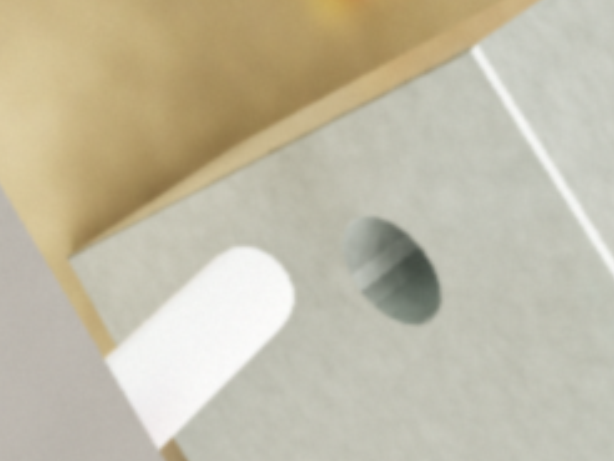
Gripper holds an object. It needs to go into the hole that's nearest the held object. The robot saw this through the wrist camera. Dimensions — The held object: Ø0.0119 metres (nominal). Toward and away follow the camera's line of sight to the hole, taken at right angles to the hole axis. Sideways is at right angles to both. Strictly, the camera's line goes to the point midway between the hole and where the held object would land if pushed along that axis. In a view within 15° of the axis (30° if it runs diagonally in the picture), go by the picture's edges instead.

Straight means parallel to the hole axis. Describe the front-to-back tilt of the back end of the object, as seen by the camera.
Leaning toward the camera

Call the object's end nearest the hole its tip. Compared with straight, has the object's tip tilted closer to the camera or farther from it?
Farther from the camera.

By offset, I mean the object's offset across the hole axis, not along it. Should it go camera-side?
Yes.

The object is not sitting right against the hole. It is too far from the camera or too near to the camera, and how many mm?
Too far from the camera, by 1.0 mm.

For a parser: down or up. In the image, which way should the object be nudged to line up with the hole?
down
